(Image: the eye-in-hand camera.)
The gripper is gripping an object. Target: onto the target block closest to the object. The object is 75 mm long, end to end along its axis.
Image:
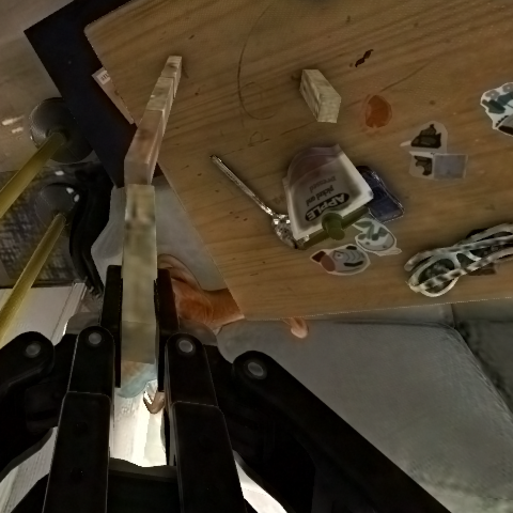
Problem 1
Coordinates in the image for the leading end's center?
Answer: (139, 201)
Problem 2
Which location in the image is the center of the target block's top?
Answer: (135, 178)
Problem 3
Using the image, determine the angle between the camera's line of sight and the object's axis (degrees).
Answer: 42 degrees
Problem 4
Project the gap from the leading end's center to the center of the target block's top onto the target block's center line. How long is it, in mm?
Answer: 19.1 mm
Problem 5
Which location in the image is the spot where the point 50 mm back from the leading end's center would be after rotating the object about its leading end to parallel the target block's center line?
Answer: (118, 275)
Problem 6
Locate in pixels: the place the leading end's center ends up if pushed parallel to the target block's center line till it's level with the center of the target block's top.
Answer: (145, 181)
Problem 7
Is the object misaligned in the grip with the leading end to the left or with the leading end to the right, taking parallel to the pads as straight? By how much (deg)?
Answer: Right, 1 degree
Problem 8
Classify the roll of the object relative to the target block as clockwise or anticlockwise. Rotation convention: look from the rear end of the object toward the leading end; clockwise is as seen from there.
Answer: Clockwise
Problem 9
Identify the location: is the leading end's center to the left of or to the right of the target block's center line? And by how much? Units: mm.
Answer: Right, 6.1 mm
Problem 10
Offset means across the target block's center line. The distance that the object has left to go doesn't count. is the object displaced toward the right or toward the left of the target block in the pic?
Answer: toward the right
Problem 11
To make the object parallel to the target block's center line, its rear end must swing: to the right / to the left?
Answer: Left
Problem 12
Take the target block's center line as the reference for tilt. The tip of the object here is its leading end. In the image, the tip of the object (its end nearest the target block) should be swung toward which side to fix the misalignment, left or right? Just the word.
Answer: right
